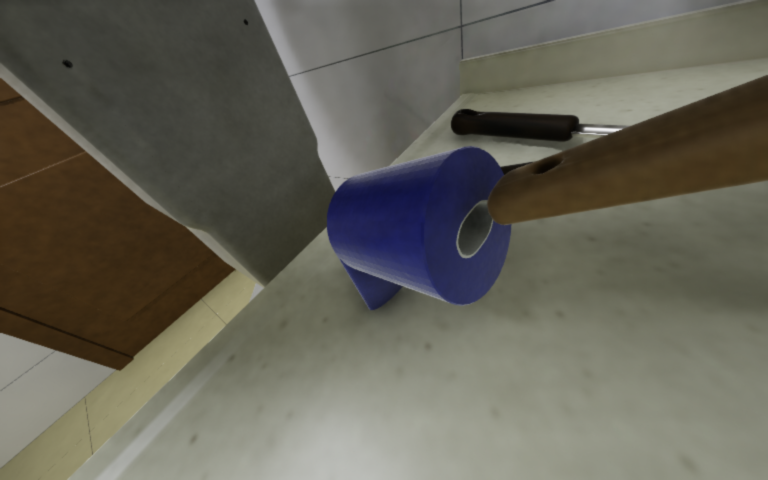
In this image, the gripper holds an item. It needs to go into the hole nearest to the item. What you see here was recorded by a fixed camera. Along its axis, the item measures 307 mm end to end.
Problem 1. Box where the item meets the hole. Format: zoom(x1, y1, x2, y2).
zoom(378, 0, 768, 390)
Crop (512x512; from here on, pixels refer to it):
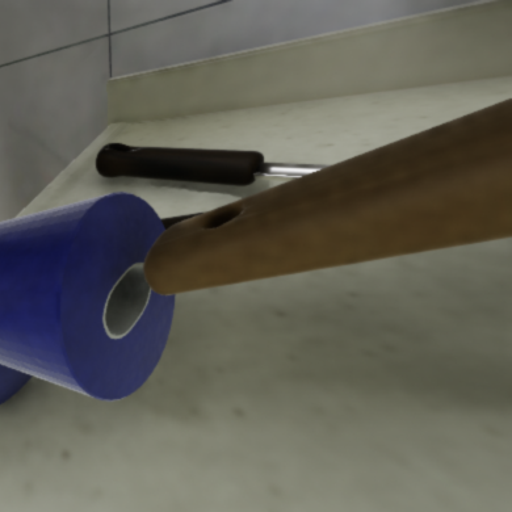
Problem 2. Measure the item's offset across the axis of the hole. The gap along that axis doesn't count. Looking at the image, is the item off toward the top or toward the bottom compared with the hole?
It's off toward the top of the image.
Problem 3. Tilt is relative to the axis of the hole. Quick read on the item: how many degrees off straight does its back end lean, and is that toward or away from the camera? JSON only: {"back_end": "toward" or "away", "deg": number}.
{"back_end": "toward", "deg": 3}
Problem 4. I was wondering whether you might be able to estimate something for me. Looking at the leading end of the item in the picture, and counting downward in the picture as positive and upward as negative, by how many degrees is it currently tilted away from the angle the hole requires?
+12°
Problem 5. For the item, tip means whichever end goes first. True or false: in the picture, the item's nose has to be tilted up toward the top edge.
True
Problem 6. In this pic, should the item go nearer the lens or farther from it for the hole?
Farther
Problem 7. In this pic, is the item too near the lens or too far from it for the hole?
Too near
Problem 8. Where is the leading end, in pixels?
[154, 262]
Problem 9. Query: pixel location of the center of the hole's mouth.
[129, 299]
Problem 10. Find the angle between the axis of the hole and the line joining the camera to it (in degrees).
60°
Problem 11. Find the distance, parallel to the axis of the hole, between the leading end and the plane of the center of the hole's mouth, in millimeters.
7.3 mm
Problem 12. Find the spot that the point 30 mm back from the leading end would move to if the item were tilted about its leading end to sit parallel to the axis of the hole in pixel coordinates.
[357, 253]
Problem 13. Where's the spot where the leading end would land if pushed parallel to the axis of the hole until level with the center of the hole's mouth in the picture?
[124, 264]
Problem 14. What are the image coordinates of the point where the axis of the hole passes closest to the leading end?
[158, 301]
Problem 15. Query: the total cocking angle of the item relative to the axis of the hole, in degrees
13°
